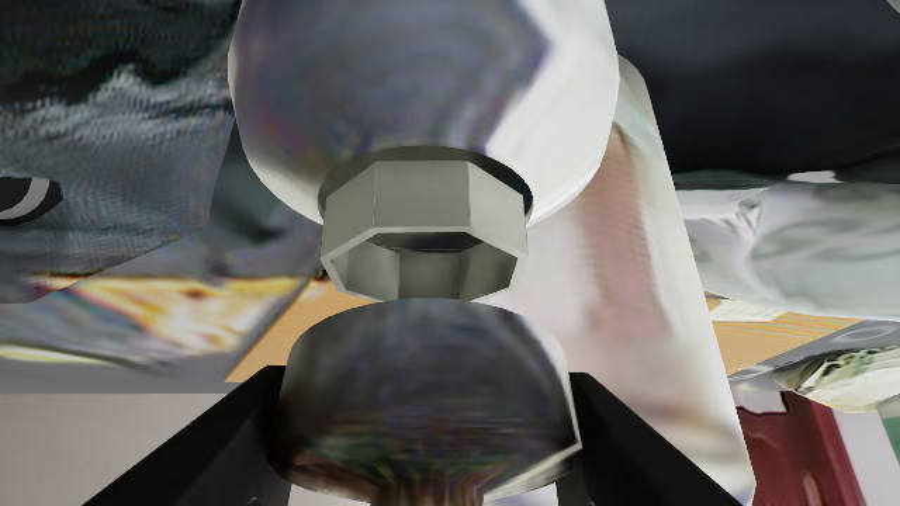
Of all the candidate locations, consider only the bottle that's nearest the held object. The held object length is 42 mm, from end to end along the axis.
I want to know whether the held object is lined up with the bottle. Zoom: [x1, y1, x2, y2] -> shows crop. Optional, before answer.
[210, 66, 650, 506]
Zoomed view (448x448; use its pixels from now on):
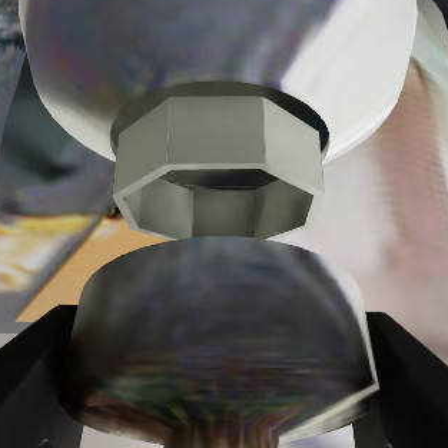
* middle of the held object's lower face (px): (222, 309)
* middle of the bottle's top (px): (219, 213)
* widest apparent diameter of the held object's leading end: 279 px
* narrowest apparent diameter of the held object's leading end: 130 px
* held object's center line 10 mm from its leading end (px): (221, 385)
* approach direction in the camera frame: [-0.01, -0.89, 0.45]
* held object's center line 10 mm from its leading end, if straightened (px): (221, 389)
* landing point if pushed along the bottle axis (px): (223, 213)

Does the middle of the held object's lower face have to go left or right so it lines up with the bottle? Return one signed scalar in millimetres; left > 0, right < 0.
0.5

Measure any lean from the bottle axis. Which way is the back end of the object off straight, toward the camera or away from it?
Toward the camera, by 13.4°.

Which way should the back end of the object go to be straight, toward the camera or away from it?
Away from the camera, by 13.4°.

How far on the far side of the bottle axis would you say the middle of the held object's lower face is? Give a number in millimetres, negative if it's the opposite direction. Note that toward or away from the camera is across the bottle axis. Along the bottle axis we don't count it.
0.0

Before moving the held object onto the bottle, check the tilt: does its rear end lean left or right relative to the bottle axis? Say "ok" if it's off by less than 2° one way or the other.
ok
